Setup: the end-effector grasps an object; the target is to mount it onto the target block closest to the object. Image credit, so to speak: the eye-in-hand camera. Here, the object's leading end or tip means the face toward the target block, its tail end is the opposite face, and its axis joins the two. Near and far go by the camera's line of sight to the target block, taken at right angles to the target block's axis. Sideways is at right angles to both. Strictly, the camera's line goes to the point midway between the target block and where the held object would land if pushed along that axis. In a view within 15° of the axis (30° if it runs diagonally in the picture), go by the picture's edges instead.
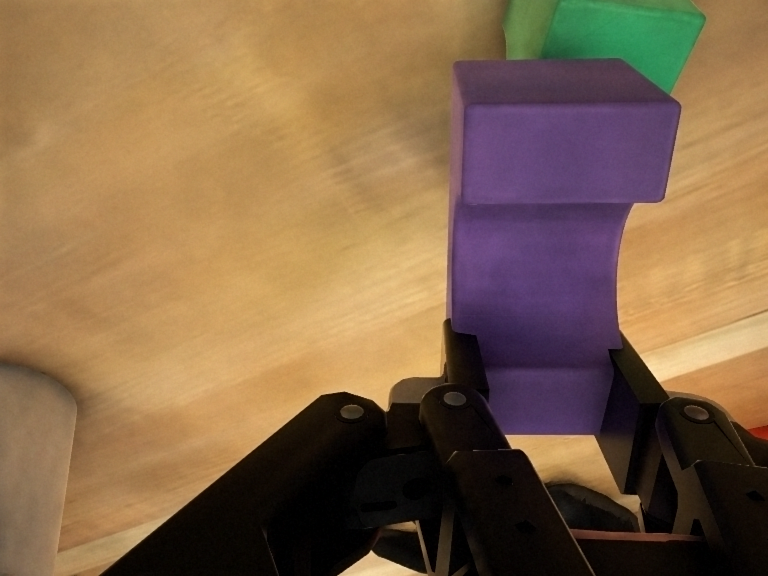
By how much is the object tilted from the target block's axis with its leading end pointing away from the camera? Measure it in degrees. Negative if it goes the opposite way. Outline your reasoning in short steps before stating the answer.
If it were straight, the object would be seen about 43° from end-on
It's seen about 25° from end-on
Its tail end leans 43 - 25 = 18° toward the camera, so its leading end points away from the camera
=> 18
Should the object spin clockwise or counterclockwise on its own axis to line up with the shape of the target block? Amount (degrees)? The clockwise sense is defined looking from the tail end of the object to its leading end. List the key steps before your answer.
Across its leading end, its midline runs from (448, 215) to (601, 214)
Matched to the target block, that would run from (449, 203) to (598, 226)
So it's rolled about 10° counterclockwise
=> Clockwise, 10 degrees
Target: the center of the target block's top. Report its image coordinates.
(580, 146)
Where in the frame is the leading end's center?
(524, 214)
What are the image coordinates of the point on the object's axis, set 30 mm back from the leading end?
(545, 272)
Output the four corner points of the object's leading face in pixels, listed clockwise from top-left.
(452, 59), (623, 56), (582, 341), (444, 341)
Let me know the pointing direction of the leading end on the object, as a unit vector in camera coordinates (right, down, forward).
[0.03, -0.49, 0.87]
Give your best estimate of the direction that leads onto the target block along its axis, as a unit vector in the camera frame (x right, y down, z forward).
[-0.08, -0.71, 0.70]
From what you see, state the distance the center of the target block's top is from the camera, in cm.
19.4 cm
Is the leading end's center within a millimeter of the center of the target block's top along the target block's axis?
No
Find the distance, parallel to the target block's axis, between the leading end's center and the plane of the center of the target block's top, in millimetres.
20.5 mm
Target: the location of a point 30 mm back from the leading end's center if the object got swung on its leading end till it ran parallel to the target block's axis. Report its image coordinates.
(554, 303)
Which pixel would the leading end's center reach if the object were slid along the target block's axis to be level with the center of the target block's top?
(507, 166)
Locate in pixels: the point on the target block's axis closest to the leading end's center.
(603, 194)
